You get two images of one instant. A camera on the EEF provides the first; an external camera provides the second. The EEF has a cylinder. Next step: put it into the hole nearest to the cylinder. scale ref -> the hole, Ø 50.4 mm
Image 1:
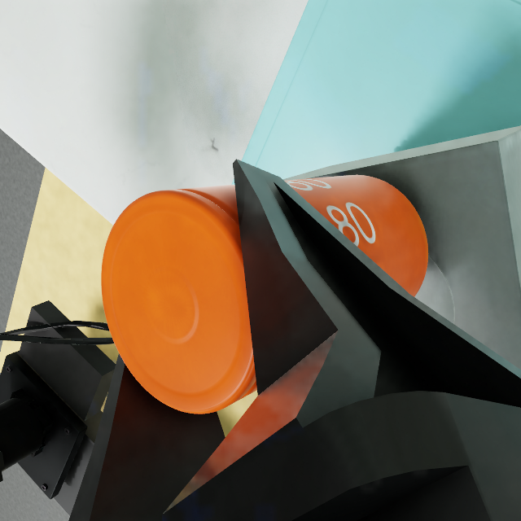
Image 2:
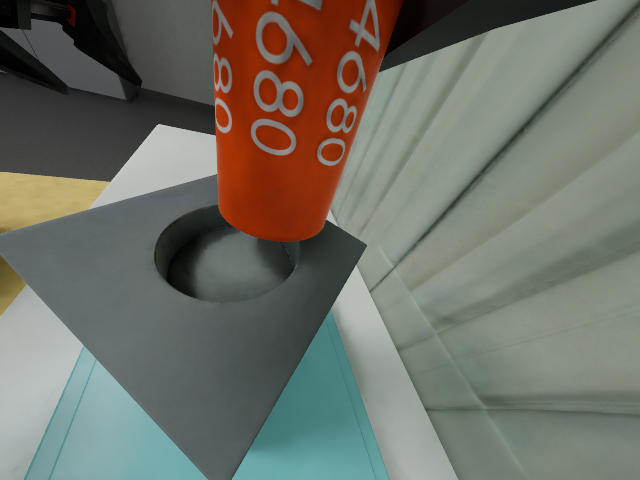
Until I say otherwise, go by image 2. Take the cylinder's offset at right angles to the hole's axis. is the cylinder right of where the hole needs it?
yes

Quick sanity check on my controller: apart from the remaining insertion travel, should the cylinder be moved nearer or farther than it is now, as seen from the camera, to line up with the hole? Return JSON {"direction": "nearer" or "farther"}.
{"direction": "nearer"}

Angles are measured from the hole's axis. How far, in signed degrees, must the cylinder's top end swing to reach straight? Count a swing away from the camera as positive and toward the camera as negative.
-8°

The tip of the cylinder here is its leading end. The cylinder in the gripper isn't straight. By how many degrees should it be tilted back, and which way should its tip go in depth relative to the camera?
8°, tip away from the camera

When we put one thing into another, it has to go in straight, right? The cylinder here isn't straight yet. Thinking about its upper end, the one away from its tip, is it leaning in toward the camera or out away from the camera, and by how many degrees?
Out away from the camera, 8 degrees.
